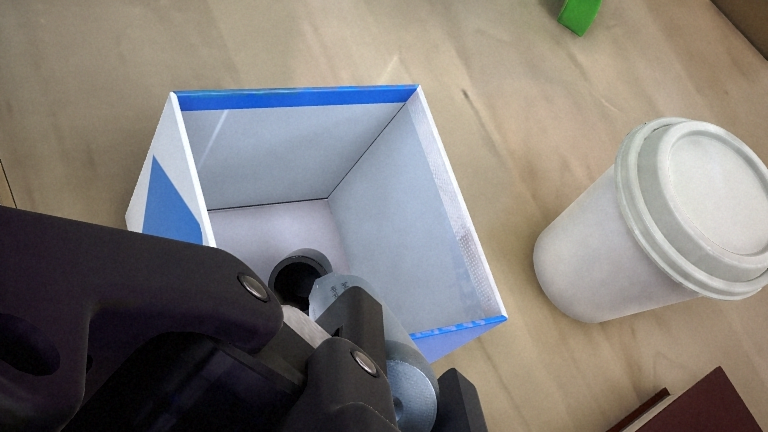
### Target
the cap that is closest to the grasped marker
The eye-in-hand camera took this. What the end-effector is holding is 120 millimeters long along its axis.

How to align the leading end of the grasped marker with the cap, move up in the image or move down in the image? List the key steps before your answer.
Leading end at (334, 297), cap at (298, 286)
Gap along the axis ≈ 28.3 mm
Pushed straight in, it lands at (338, 283)
Its miss has a component of 2.9 px up in the image
Scale that way ≈ 2.81 px/mm
Offset = 2.9 / 2.81 = 1.0 mm
Answer: down
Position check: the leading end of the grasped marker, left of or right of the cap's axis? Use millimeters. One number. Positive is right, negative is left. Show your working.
Leading end at (334, 297), cap at (298, 286)
Gap along the axis ≈ 28.3 mm
Pushed straight in, it lands at (338, 283)
Its miss has a component of 39.6 px right
Scale that way ≈ 2.83 px/mm
Offset = 39.6 / 2.83 = 14.0 mm
Answer: 14.0
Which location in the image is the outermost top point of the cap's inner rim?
(298, 261)
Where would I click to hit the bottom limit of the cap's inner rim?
(299, 312)
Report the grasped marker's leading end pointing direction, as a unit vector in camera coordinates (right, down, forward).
[-0.13, -0.07, 0.99]
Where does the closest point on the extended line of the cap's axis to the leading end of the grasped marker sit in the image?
(290, 300)
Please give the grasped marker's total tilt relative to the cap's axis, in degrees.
7
